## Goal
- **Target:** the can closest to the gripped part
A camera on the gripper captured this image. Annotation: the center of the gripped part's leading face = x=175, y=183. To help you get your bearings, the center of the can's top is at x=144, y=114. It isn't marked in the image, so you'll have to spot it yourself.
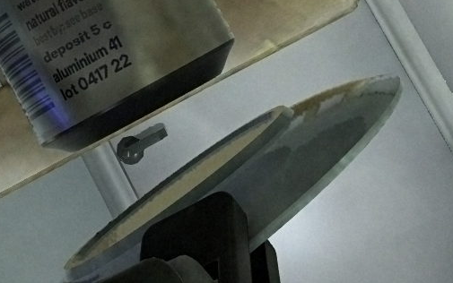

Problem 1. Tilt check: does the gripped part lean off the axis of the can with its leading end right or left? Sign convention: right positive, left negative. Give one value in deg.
-7.4
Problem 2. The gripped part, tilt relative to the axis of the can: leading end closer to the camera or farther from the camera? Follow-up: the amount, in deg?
farther, 1.2 degrees
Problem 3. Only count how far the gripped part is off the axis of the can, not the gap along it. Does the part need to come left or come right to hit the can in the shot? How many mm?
Right, 1.1 mm
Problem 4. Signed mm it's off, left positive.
1.1 mm
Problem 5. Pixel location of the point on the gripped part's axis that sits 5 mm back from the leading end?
x=185, y=197
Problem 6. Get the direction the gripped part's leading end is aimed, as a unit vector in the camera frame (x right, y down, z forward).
[-0.58, -0.81, 0.11]
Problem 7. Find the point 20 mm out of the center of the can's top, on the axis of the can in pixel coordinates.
x=175, y=174
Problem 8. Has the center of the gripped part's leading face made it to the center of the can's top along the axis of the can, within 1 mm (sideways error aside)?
no
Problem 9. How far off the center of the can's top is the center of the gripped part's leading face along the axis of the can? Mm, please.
21.7 mm
